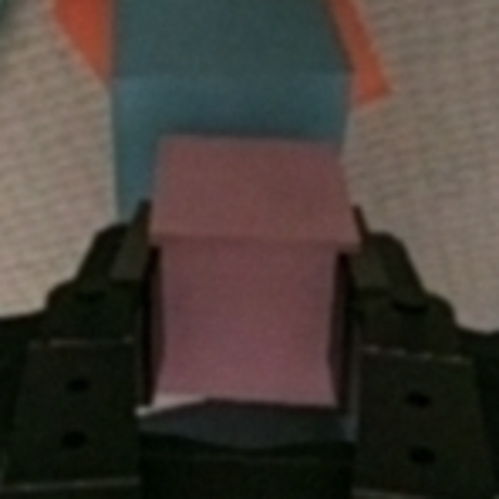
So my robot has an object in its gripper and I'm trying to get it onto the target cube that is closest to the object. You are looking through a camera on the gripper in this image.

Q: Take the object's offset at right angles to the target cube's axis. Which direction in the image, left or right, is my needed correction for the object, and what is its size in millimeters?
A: Left, 3 mm
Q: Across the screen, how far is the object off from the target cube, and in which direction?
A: 3 mm to the right
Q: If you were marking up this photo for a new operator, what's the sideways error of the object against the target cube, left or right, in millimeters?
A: Right, 3 mm
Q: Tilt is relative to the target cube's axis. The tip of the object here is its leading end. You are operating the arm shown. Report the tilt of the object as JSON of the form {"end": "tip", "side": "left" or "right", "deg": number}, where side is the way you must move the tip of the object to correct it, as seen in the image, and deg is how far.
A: {"end": "tip", "side": "left", "deg": 5.4}
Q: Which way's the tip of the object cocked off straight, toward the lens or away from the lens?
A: Away
